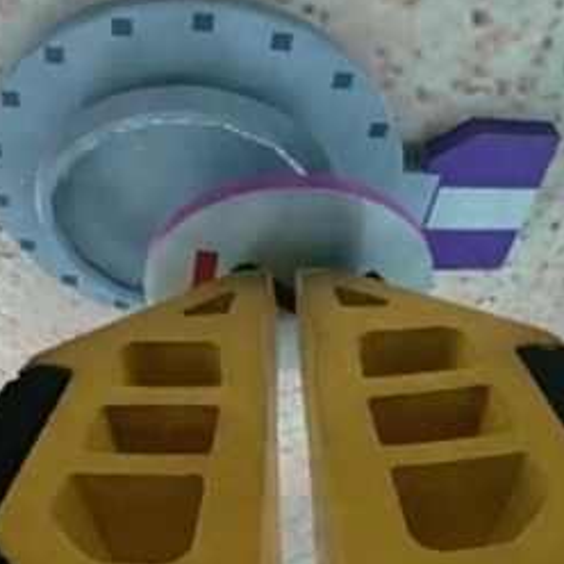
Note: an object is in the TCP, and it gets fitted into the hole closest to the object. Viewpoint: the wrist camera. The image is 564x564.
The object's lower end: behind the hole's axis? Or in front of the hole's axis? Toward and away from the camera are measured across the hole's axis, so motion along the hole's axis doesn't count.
in front
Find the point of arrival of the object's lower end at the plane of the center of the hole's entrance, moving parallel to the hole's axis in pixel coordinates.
(282, 212)
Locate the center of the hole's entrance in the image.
(185, 228)
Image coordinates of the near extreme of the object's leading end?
(295, 171)
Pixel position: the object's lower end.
(288, 276)
